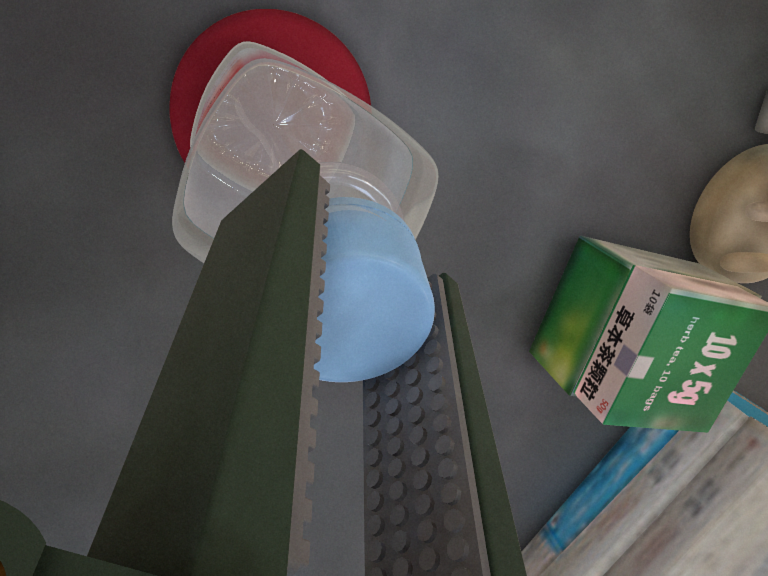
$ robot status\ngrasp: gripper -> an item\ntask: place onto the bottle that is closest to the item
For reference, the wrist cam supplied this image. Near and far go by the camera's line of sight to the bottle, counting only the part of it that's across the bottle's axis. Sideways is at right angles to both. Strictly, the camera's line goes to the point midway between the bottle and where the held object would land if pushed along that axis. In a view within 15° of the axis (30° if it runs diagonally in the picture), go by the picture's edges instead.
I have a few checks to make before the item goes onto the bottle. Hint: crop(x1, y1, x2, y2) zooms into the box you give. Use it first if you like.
crop(190, 120, 500, 430)
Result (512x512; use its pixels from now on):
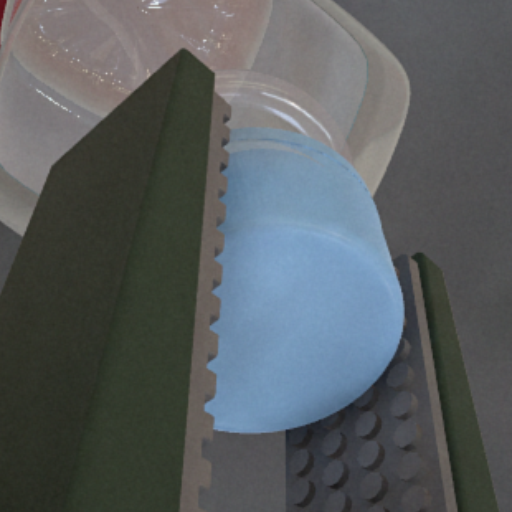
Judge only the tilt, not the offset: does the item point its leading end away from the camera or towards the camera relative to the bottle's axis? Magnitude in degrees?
Towards, 9 degrees
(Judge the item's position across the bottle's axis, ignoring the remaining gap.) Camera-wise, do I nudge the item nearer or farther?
nearer
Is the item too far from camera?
Yes
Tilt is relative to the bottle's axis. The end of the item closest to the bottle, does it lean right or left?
It leans right.
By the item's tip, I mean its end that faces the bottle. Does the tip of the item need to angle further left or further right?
Further left
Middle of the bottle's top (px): (231, 201)
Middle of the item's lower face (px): (250, 238)
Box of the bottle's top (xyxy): [98, 71, 357, 316]
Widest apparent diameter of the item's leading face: 256 px
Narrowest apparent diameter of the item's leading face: 208 px
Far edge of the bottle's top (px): (281, 304)
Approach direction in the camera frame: [-0.25, -0.42, 0.87]
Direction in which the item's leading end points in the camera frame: [-0.15, -0.61, 0.78]
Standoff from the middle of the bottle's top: 7.3 mm
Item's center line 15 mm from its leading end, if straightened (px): (276, 292)
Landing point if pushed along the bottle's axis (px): (240, 217)
